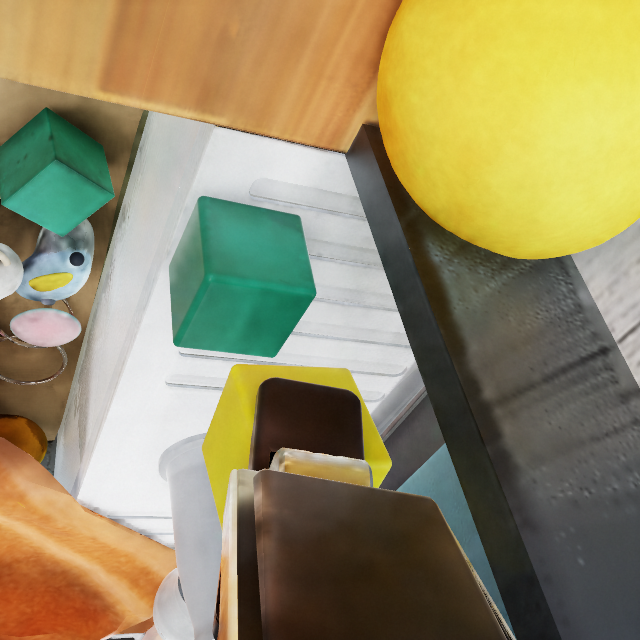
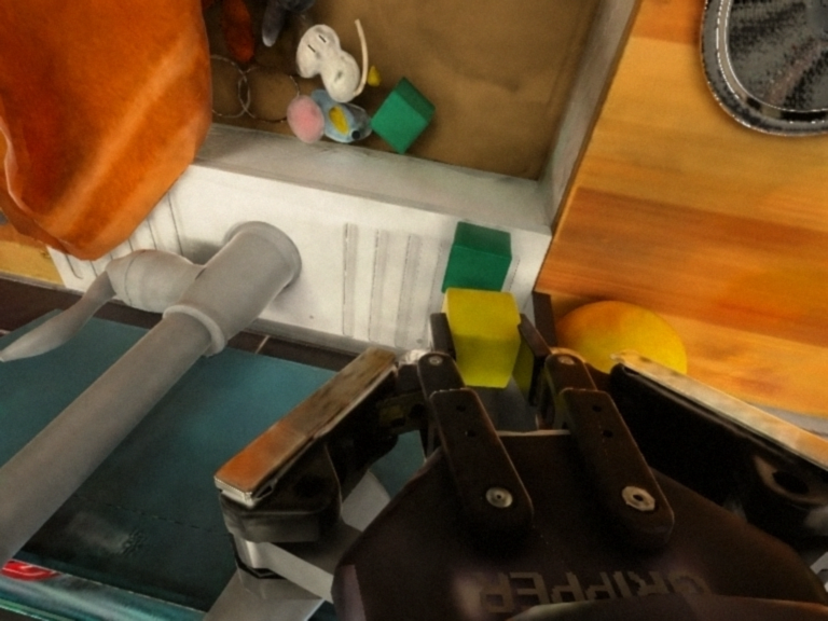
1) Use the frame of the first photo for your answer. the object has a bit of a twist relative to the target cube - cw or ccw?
ccw
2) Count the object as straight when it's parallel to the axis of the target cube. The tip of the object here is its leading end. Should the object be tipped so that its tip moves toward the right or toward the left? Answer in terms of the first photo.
Its tip should move toward the right.
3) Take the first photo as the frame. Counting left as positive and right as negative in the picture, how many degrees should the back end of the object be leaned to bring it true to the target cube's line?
7.2°
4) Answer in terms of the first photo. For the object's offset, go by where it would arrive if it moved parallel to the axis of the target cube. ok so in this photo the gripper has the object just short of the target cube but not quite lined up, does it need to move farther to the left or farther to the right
farther to the left
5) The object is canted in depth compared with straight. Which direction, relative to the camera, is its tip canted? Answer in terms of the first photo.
Away from the camera
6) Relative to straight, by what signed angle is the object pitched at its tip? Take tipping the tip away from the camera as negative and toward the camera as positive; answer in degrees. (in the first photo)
-8.6°
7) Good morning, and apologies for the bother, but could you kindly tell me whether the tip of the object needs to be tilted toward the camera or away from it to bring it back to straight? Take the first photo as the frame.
Toward
